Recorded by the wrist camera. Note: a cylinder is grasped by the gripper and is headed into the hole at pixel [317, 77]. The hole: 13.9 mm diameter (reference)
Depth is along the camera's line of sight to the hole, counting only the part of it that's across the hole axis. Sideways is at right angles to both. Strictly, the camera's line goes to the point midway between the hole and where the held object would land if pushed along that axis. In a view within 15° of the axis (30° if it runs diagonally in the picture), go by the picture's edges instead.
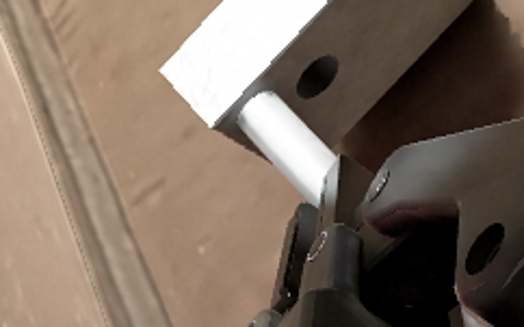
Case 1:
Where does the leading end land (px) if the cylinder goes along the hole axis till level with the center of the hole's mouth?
(255, 108)
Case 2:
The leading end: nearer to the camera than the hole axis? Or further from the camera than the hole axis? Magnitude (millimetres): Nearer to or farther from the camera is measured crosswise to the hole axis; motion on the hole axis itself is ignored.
11 mm nearer
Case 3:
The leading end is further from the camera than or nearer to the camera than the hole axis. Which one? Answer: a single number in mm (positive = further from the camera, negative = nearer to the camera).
-11
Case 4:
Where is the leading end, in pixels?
(256, 109)
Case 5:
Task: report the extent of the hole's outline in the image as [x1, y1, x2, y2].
[296, 55, 338, 98]
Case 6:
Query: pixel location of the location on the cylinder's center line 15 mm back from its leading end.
(294, 149)
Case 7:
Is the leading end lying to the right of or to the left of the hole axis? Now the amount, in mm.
17 mm left
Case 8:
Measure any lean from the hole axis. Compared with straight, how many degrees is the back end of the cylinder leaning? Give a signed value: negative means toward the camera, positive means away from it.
+6°
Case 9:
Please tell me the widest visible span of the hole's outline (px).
54
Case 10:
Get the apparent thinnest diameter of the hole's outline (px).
29
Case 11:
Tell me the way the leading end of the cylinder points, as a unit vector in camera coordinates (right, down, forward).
[-0.64, -0.67, 0.38]
